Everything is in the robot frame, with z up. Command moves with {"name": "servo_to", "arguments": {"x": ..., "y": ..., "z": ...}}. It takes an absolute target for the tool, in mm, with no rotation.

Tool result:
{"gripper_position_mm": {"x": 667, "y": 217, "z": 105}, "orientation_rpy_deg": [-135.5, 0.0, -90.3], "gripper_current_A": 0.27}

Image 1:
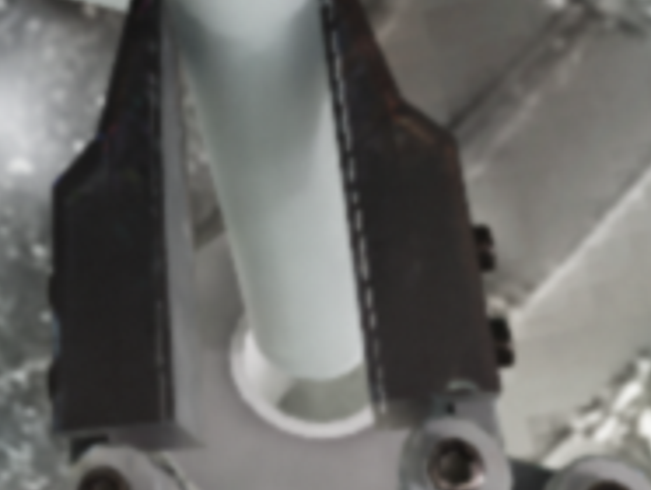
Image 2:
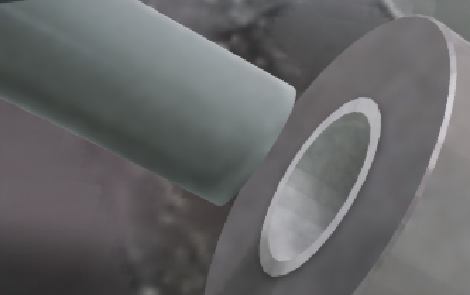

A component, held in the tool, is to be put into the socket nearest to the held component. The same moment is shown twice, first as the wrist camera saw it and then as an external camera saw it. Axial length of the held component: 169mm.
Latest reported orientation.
[-135.5, 0.0, -90.3]
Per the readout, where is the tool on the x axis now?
667
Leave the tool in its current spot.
{"name": "servo_to", "arguments": {"x": 667, "y": 217, "z": 105}}
